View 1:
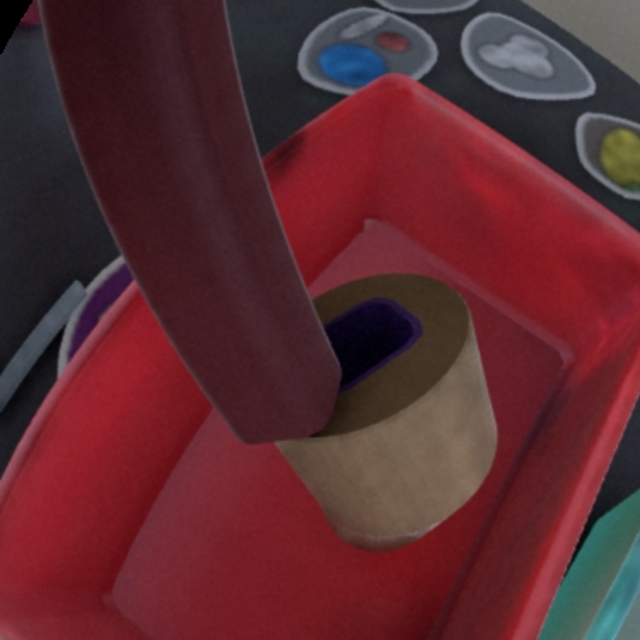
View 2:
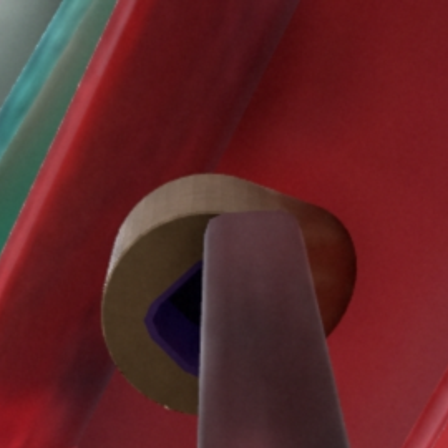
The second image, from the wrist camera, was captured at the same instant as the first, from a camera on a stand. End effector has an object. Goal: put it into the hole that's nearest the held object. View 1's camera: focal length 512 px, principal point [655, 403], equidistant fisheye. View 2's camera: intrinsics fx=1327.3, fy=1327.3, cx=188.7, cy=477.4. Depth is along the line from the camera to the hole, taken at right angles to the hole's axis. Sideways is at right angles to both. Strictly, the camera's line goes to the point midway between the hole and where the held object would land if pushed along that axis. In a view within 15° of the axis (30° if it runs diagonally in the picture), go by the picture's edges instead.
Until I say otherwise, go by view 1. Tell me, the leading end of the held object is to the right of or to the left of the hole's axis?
left

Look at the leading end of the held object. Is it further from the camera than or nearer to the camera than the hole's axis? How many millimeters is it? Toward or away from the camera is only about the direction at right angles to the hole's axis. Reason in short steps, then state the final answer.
View 1: leading end at [288, 400], hole at [354, 342]
View 2: leading end at [253, 252], hole at [209, 318]
Let g be the gap along the axis, d the offset away from view 1's camera, and s the offset to the right in view 1
s ≈ -13.0 mm
In view 1 it looks -3.4 mm out along the axis: 0.82 g + 0.57 d + 0.05 s = -3.4
In view 2 it looks 7.4 mm across the axis (right is positive): 0.58 d - 0.82 s = 7.4
Solving: g = 0.6 mm, d = -5.6 mm
Answer: nearer, 5.6 mm

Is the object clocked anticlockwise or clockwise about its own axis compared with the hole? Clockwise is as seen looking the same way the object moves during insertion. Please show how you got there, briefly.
Across its leading end, its midline runs from [244, 407] to [337, 393]
Matched to the hole, that would run from [244, 434] to [332, 368]
So it's rolled about 40° clockwise
Answer: clockwise
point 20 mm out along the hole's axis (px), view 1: [313, 228]
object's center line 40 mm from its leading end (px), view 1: [165, 134]
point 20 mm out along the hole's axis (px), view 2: [208, 360]
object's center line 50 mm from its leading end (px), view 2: [262, 352]
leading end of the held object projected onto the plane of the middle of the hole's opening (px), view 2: [253, 251]
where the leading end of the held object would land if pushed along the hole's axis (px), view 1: [290, 404]

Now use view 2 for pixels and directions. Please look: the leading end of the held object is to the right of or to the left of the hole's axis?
right

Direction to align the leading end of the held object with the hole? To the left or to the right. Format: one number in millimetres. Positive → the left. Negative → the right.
+8.0

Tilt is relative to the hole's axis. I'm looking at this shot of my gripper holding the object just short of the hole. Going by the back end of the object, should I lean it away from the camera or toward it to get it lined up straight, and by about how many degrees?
Away from the camera, 2°

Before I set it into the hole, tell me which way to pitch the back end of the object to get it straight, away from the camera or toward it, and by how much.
Away from the camera by 2°
